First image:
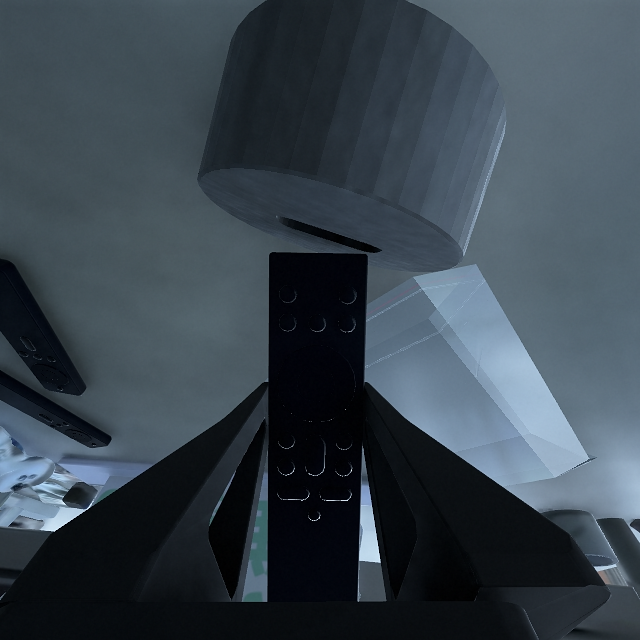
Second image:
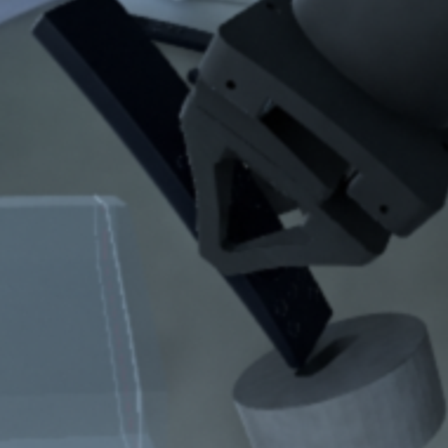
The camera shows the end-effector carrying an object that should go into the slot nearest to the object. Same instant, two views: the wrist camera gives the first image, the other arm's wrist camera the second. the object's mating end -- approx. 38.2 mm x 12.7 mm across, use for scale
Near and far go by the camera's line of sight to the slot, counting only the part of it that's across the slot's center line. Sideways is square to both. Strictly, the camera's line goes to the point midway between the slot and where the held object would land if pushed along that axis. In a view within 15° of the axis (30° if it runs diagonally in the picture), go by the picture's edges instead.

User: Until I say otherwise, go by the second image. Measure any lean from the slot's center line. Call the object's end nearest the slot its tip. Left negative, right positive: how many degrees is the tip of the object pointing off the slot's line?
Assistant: 8.9°

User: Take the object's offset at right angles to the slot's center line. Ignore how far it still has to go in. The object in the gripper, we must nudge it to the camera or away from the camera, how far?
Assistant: To the camera, 6 mm.

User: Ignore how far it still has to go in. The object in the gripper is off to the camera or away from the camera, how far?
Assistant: Away from the camera, 6 mm.

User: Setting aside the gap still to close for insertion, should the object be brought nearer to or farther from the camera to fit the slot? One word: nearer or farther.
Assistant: nearer

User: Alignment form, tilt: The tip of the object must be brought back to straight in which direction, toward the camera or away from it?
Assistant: The tip must be brought back 12.5° toward the camera.

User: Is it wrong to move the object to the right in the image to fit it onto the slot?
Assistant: No

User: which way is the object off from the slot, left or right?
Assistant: left

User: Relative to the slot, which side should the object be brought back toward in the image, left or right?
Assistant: Right

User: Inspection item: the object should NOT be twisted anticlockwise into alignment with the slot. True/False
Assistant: True
